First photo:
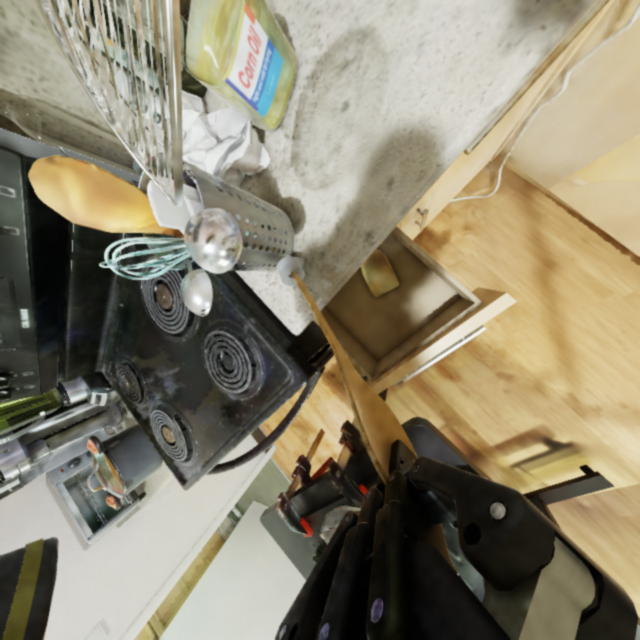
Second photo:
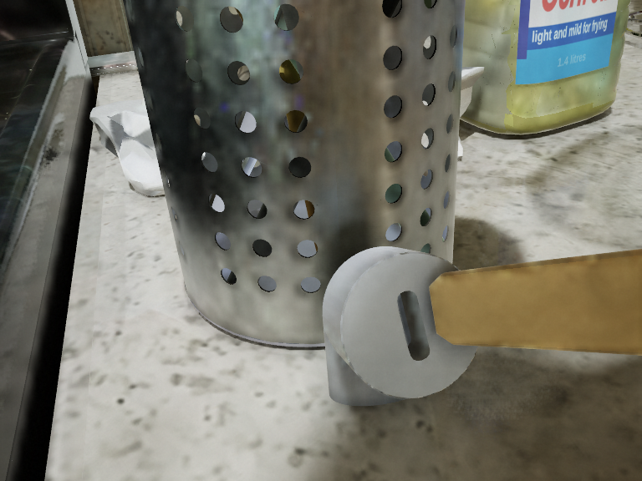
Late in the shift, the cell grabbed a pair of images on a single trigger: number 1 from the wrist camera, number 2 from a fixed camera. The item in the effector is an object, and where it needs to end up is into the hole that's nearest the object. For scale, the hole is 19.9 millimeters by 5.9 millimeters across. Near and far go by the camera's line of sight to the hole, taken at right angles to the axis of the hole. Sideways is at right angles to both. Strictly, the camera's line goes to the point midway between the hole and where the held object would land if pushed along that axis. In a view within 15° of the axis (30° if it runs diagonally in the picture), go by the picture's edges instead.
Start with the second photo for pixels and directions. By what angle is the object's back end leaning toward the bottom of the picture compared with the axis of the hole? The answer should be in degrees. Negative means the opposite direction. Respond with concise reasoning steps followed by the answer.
Leading end at (437, 309)
50 mm back along its center line: (544, 303)
If it were straight, that would be at (529, 348)
The difference has a component of 47.3 px toward the top of the picture
At about 5.13 px/mm, that's 47.3 / 5.13 = 9.2 mm
Its back end leans asin(9.2 / 50) = 11° that way, so its leading end points toward the bottom of the picture
Answer: -11

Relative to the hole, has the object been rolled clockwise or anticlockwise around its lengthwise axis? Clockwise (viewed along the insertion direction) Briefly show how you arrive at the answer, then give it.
Across its leading end, its midline runs from (433, 282) to (442, 335)
Matched to the hole, that would run from (430, 283) to (445, 335)
So it's rolled about 8° clockwise
Answer: Clockwise

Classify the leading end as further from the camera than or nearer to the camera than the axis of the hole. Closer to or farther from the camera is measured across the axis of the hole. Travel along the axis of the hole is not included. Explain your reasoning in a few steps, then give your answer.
The second photo: leading end at (437, 309), hole at (413, 325)
The first photo: leading end at (294, 273), hole at (293, 276)
Let g be the gap along the axis, d the offset away from the second photo's camera, and s the offset downward in the second photo
s ≈ -7.0 mm
In the second photo it looks 3.5 mm out along the axis: 0.36 g + 0.93 d + 0.05 s = 3.5
In the first photo it looks -3.6 mm out along the axis: 0.7 g + 0.05 d + 0.72 s = -3.6
Solving: g = 1.8 mm, d = 3.4 mm
Answer: Further

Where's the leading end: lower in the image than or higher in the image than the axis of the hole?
Higher

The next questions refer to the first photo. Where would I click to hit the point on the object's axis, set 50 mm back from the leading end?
(303, 290)

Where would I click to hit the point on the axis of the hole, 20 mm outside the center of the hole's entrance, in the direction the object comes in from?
(297, 284)

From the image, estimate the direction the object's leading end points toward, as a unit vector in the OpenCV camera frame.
[-0.35, -0.66, 0.67]

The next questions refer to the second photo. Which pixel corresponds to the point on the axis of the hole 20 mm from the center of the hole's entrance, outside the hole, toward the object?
(439, 340)

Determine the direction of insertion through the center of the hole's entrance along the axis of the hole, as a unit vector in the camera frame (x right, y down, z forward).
[-0.17, -0.04, 0.98]

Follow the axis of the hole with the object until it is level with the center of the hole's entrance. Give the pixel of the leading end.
(435, 308)

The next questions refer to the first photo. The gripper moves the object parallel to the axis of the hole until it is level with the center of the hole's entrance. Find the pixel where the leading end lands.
(294, 273)

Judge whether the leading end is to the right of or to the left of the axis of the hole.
Right
